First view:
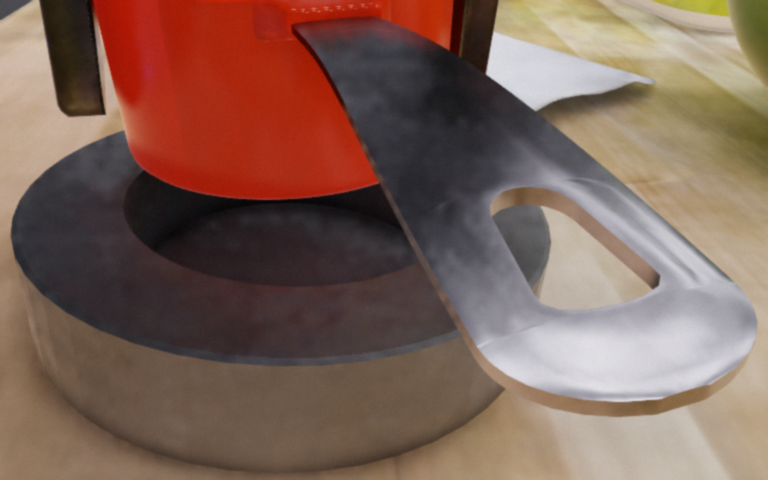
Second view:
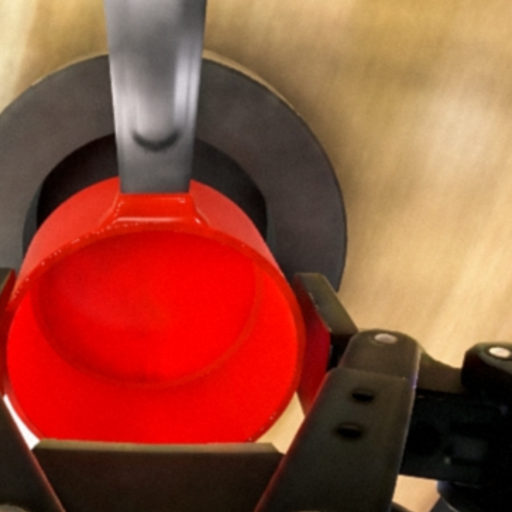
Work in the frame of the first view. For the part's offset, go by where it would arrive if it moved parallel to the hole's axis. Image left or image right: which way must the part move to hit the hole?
Image right
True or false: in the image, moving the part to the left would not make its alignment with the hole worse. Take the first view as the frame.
False
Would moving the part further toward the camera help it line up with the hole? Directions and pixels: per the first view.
Yes
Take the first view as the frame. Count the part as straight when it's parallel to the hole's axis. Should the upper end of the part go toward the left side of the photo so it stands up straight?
No
